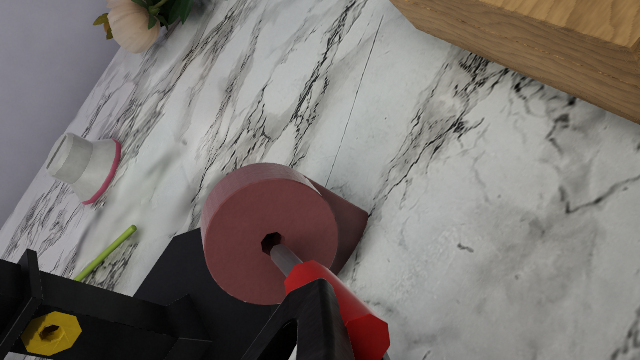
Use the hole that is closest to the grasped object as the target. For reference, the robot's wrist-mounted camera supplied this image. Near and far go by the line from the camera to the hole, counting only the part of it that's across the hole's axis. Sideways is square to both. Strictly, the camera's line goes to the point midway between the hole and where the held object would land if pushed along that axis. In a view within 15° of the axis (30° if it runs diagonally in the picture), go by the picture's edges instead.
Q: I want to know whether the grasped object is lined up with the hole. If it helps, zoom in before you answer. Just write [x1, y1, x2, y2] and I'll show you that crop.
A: [240, 210, 340, 310]
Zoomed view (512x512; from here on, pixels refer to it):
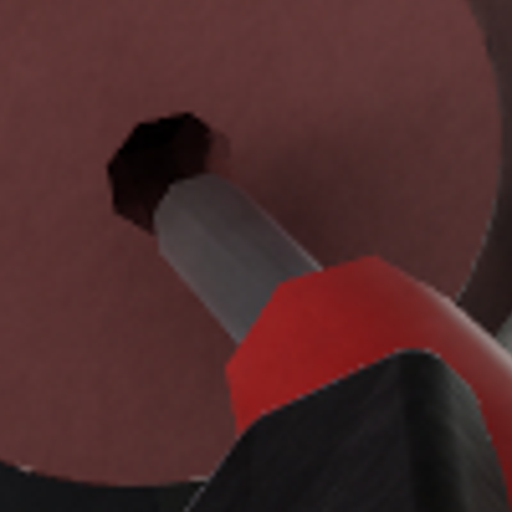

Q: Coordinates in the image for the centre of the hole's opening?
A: x=172, y=175

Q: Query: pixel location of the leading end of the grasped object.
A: x=183, y=200

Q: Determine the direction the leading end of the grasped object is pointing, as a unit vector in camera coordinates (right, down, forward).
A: [-0.36, -0.19, 0.92]

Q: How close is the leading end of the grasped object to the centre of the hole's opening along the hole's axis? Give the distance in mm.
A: 6 mm

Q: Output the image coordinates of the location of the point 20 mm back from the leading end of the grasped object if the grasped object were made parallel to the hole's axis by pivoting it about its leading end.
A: x=237, y=316

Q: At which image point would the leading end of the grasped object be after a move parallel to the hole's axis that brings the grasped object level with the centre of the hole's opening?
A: x=168, y=169

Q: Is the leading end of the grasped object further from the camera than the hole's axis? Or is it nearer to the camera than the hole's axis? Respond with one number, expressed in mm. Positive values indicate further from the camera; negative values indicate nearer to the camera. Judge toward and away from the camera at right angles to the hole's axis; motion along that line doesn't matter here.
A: -1

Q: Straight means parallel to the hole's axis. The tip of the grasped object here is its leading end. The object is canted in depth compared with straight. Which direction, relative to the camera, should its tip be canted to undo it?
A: Toward the camera

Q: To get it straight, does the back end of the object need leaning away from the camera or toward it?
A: Away from the camera

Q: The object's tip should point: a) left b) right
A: b

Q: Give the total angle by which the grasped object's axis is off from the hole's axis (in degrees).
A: 7.4
